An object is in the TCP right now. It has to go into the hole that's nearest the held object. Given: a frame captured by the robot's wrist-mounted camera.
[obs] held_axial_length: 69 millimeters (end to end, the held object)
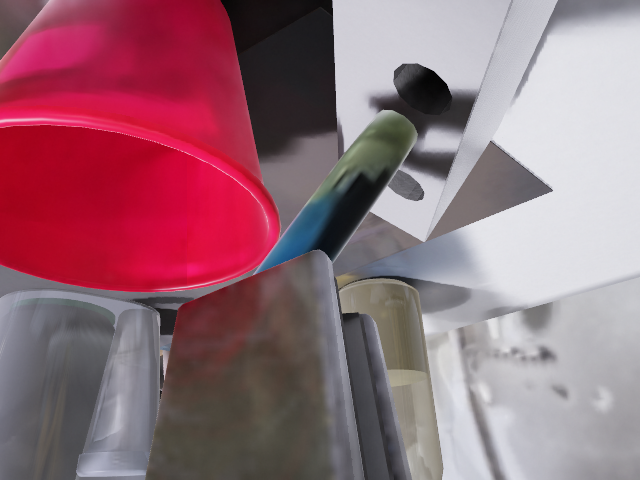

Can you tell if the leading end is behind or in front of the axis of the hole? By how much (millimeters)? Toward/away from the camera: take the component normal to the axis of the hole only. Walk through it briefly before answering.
Leading end at x=396, y=127, hole at x=421, y=90
Gap along the axis ≈ 6.7 mm
Pushed straight in, it lands at x=413, y=104
Its miss has a component of 16.6 px away from the viewer
Scale that way ≈ 3.18 px/mm
Offset = 16.6 / 3.18 = 5.2 mm
Answer: Behind, 5.2 mm
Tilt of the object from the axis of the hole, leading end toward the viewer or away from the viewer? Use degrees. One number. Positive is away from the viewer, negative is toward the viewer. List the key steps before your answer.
Leading end at x=396, y=127
30 mm back along its center line: x=313, y=241
If it were straight, that would be at x=312, y=241
The difference has a component of 0.4 px toward the viewer
At about 1.58 px/mm, that's 0.4 / 1.58 = 0.3 mm
Its tail end leans asin(0.3 / 30) = 1° that way, so its leading end points away from the viewer
Answer: 1
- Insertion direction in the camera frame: [0.56, -0.77, 0.30]
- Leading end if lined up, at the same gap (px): x=404, y=113
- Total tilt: 1 degree
